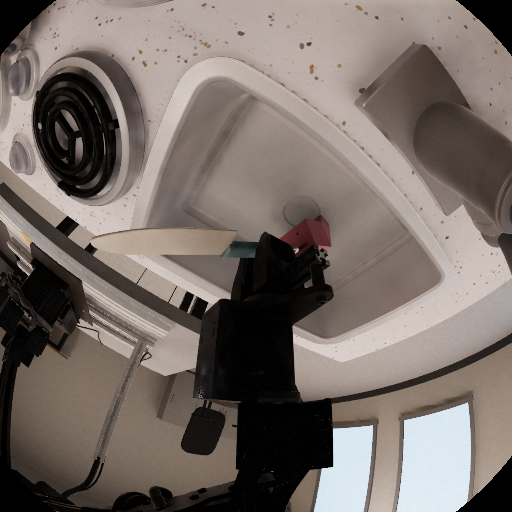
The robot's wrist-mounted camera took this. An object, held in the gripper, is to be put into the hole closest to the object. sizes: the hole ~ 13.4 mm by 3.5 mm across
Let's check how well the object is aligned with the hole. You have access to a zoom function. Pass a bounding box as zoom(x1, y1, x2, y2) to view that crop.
zoom(240, 180, 340, 280)
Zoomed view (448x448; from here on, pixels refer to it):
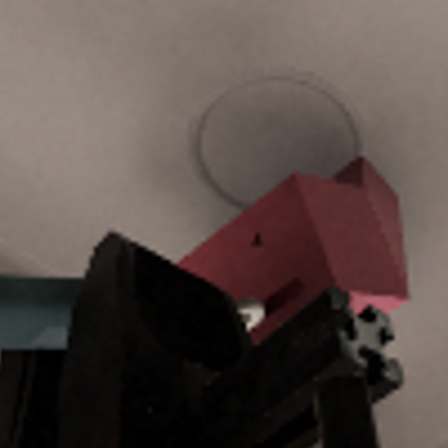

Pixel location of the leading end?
[254, 320]

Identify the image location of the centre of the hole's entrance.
[278, 299]

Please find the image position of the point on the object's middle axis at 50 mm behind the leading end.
[45, 311]

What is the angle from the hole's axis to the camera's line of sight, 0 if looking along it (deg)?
41 degrees

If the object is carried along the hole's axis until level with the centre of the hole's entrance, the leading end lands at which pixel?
[276, 321]

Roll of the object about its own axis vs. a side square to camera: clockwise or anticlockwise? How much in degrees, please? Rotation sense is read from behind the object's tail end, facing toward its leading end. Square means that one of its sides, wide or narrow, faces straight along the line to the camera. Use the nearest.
anticlockwise, 33 degrees

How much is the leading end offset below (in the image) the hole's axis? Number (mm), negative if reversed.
4.3

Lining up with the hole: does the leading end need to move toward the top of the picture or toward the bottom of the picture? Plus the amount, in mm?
up, 4.3 mm
